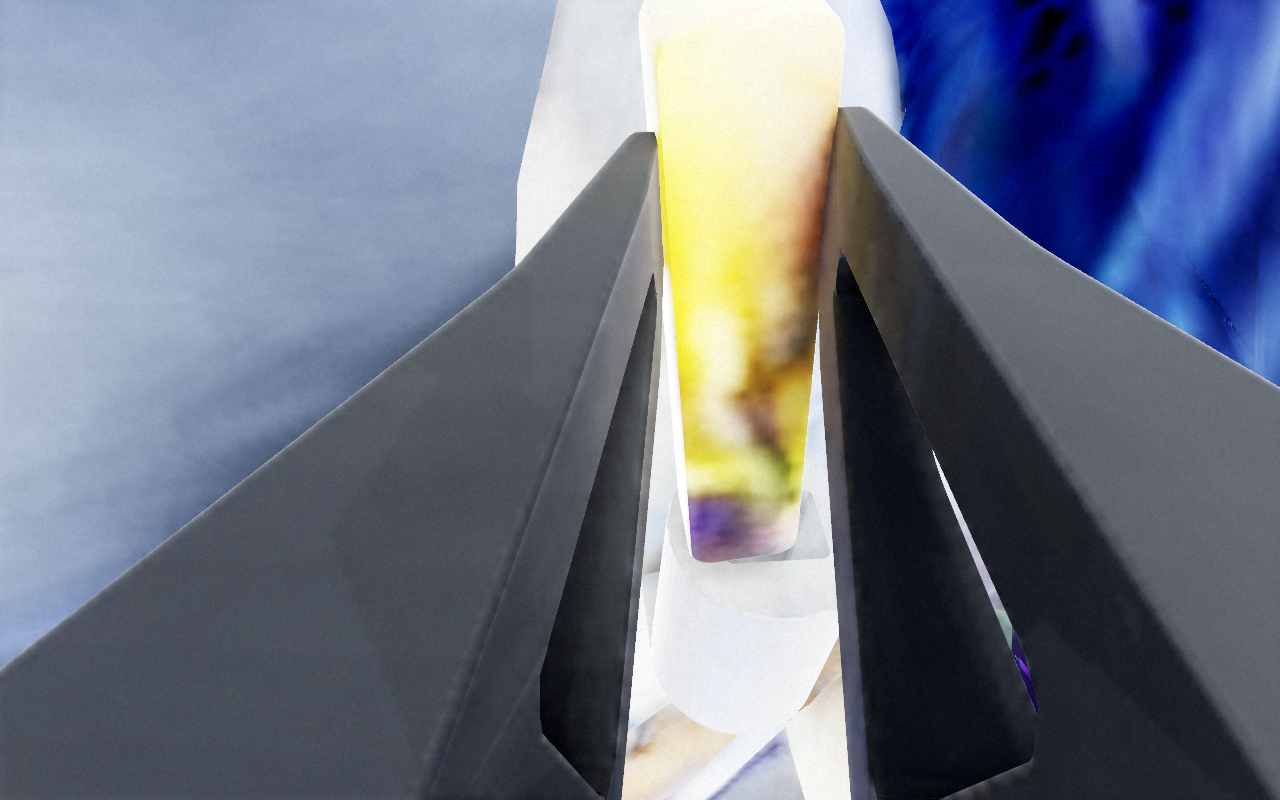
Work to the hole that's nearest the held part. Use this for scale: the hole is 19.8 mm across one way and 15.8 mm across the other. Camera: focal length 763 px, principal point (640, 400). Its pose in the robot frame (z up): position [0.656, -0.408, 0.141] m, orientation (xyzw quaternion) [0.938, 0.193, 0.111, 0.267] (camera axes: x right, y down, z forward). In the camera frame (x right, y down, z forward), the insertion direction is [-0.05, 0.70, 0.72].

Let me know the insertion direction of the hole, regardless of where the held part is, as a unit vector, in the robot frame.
[0.39, -0.89, -0.22]
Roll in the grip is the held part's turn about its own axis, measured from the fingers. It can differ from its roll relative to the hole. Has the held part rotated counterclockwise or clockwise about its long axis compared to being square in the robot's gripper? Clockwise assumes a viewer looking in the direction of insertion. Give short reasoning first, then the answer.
Across its leading end, its midline runs from (689, 533) to (782, 520)
Square in the fingers, that would run from (689, 526) to (783, 527)
So it's rolled about 11° counterclockwise
Final answer: Counterclockwise
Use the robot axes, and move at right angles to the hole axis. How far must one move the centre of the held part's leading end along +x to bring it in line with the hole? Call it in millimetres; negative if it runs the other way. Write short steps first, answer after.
Move right ≈ 5.8 mm, along [0.88, 0.28, 0.39]
Move farther from the camera ≈ 10.6 mm, along [0.29, 0.35, -0.89]
x: 5.8 × 0.88 + 10.6 × 0.29 = 8.2 mm
Final answer: 8.2
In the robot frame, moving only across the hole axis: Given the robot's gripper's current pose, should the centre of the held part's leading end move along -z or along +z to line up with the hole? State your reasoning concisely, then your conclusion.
Move right ≈ 5.8 mm, along [0.88, 0.28, 0.39]
Move farther from the camera ≈ 10.6 mm, along [0.29, 0.35, -0.89]
z: 5.8 × 0.39 + 10.6 × -0.89 = -7.2 mm
Final answer: -z
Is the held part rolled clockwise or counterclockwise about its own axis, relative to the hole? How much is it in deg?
Counterclockwise, 1 degree
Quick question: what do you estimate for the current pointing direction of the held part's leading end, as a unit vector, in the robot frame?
[0.51, -0.84, -0.19]
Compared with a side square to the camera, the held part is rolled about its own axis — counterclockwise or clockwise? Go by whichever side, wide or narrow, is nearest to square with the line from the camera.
Counterclockwise
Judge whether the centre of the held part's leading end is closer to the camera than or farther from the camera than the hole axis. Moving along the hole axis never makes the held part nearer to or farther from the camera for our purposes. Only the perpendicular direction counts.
Closer
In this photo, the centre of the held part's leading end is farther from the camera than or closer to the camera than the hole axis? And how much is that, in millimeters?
Closer, 10.6 mm
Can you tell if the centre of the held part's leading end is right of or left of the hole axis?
Left
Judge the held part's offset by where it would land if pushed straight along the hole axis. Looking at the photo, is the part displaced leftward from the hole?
Yes
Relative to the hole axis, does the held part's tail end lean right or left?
Left
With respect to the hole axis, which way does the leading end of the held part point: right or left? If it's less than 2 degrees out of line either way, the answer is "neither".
Right
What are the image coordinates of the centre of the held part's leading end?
(736, 527)
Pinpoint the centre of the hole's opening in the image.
(770, 525)
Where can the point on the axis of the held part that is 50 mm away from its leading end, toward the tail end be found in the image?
(736, 293)
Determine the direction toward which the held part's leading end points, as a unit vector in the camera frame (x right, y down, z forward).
[0.09, 0.71, 0.70]
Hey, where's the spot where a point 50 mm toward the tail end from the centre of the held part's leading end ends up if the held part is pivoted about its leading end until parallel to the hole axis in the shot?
(792, 296)
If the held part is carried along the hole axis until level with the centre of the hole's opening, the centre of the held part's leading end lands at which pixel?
(727, 561)
